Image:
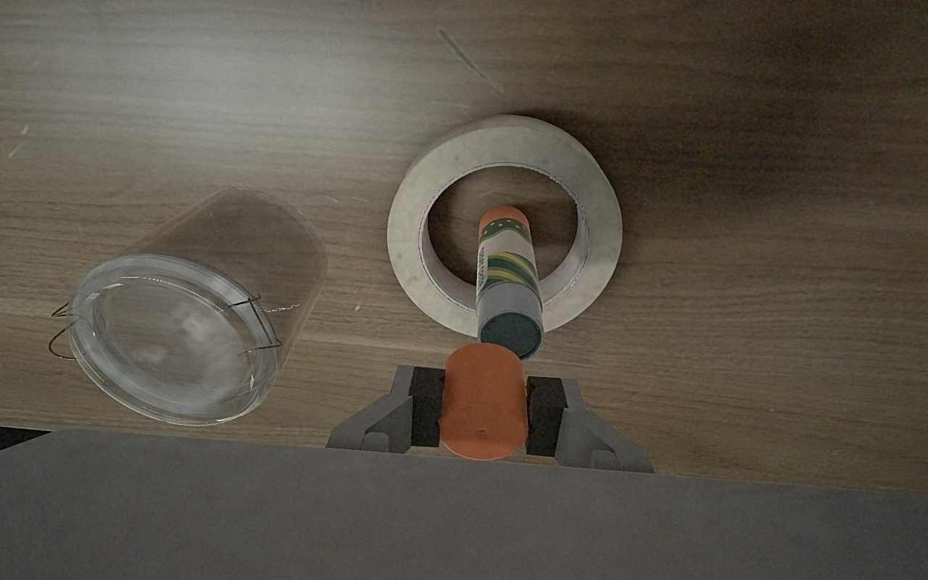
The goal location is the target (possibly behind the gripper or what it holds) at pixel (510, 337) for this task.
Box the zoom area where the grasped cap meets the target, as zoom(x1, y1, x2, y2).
zoom(380, 280, 560, 460)
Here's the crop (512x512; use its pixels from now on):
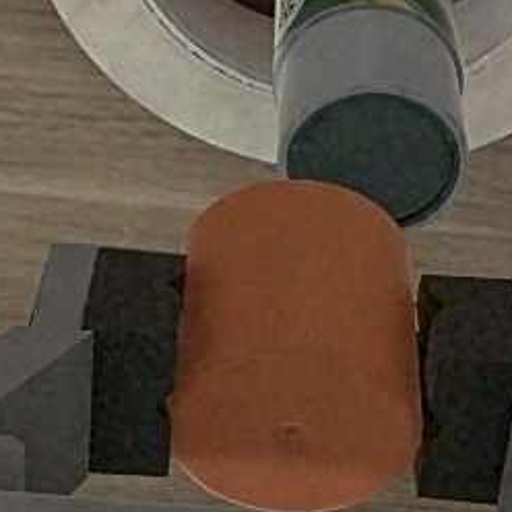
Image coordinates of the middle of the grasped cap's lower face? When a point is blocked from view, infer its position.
(295, 265)
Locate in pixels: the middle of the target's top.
(372, 165)
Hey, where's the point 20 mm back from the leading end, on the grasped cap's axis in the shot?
(292, 404)
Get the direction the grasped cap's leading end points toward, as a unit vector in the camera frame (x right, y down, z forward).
[0.05, -0.58, 0.81]
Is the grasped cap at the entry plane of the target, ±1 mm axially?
no
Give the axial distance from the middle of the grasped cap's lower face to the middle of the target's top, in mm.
20 mm
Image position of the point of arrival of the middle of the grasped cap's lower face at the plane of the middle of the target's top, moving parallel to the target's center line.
(297, 162)
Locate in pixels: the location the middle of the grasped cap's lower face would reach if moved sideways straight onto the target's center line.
(379, 269)
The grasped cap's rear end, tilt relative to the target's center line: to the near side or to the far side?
far side
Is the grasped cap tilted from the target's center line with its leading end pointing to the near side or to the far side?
near side
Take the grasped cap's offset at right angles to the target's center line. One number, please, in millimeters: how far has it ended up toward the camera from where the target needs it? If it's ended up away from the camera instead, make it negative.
+1 mm
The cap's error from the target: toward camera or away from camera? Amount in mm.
Toward camera, 1 mm.
